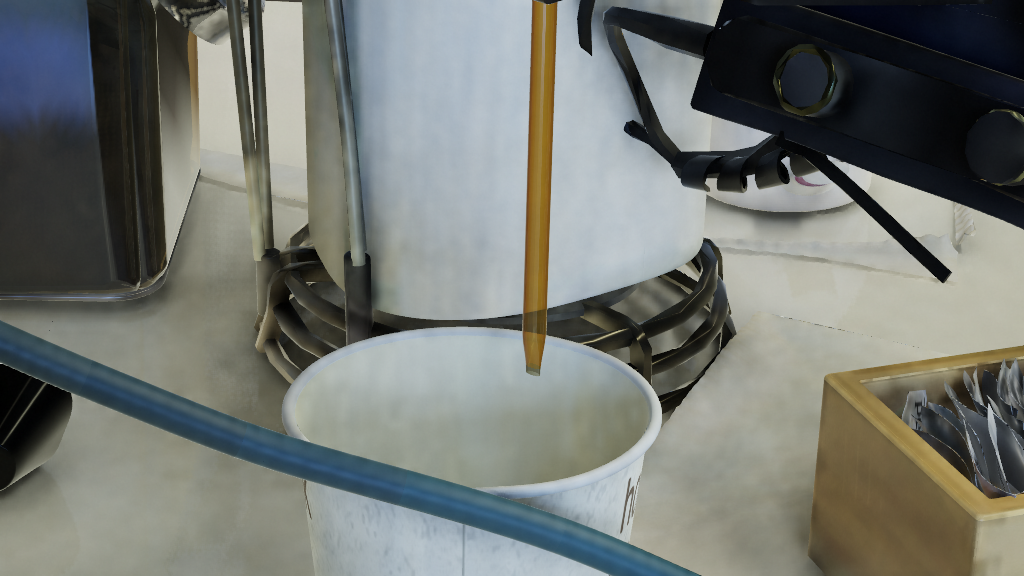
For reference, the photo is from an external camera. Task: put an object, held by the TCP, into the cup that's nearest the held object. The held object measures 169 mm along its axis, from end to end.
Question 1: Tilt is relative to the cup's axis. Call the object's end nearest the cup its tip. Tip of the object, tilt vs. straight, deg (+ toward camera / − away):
-1.9°

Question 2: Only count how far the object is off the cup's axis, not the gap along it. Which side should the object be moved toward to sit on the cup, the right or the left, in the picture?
left

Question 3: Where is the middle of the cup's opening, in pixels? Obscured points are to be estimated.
(472, 404)

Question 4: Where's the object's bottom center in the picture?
(532, 373)

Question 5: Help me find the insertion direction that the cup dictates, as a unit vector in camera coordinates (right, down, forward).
[-0.02, 0.92, 0.40]

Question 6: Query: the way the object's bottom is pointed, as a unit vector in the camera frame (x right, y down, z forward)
[-0.02, 0.90, 0.43]

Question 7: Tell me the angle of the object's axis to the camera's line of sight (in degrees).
62.6 degrees

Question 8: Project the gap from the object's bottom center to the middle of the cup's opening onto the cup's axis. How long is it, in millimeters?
8.7 mm

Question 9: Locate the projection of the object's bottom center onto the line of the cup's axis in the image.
(472, 371)

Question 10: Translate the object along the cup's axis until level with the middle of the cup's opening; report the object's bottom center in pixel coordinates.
(532, 406)

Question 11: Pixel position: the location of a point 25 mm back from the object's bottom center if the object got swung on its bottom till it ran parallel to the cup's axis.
(535, 275)
